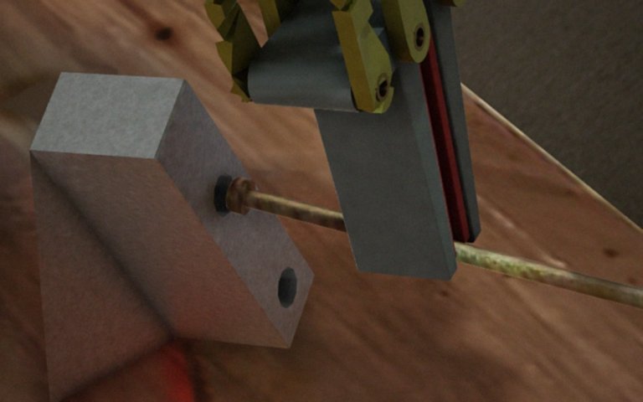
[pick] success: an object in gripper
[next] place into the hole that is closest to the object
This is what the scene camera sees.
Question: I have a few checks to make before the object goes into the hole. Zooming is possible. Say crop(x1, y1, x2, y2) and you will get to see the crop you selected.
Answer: crop(190, 120, 360, 290)
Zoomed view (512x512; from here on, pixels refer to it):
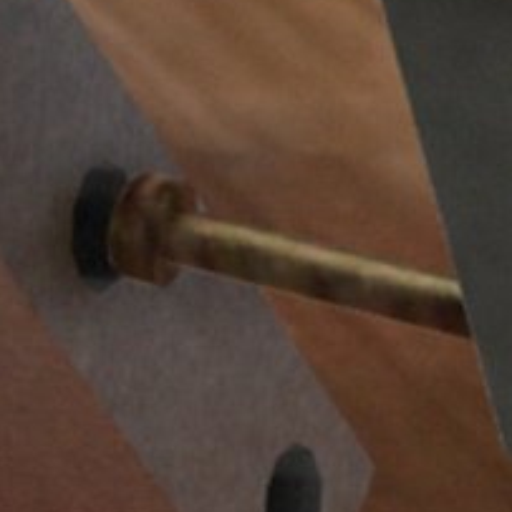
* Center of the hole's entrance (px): (103, 226)
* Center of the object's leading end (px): (126, 222)
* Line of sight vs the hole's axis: 62 degrees
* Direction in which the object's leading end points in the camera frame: [-0.91, -0.23, 0.33]
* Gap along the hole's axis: 2 mm
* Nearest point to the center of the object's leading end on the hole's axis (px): (125, 227)
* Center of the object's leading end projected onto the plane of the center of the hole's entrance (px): (104, 220)
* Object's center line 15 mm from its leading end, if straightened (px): (298, 235)
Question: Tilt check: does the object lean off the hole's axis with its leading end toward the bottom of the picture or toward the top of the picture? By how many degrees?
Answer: Up, 9 degrees
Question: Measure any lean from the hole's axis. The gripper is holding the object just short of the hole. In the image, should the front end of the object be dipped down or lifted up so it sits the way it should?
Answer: down
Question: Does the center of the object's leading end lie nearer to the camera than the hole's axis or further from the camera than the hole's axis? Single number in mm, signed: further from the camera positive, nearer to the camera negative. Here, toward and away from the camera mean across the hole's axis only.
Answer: 0
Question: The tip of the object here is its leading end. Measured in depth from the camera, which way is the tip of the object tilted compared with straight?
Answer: Toward the camera
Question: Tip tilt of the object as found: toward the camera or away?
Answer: As found, the tip is tilted 6° toward the camera.
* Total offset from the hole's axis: 0 mm
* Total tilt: 11 degrees
